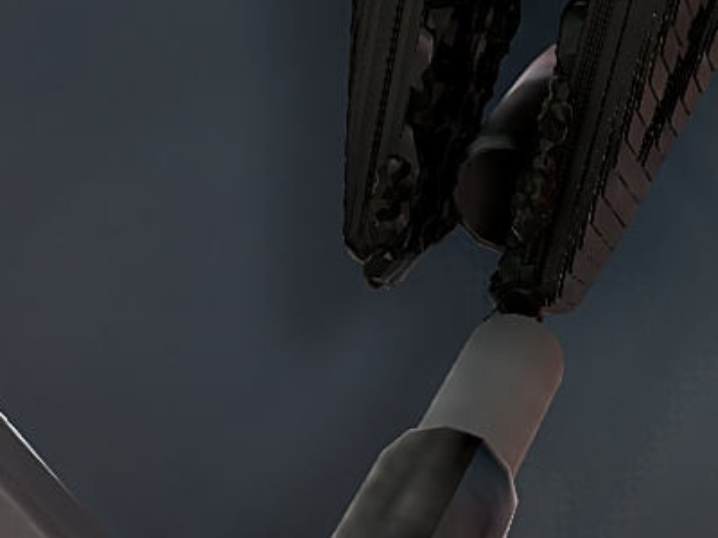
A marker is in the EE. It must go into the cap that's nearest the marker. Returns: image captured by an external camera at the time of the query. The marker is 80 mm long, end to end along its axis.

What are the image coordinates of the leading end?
(514, 361)
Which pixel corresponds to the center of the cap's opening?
(508, 198)
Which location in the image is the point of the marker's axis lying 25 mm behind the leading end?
(443, 493)
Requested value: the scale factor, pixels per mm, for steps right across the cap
11.7
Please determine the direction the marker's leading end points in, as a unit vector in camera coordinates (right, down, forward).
[0.24, -0.35, 0.91]
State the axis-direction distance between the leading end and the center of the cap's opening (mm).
18 mm
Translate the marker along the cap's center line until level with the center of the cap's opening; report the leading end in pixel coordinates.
(569, 275)
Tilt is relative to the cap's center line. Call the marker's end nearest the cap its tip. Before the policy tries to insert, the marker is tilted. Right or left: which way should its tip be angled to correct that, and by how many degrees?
Right, 4 degrees
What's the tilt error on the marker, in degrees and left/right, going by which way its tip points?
4° left
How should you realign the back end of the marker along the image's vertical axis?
Tilt it down
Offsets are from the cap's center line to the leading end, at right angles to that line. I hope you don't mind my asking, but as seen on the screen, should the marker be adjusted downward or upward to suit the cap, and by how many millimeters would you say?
Upward, 6 mm
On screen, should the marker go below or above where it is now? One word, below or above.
above
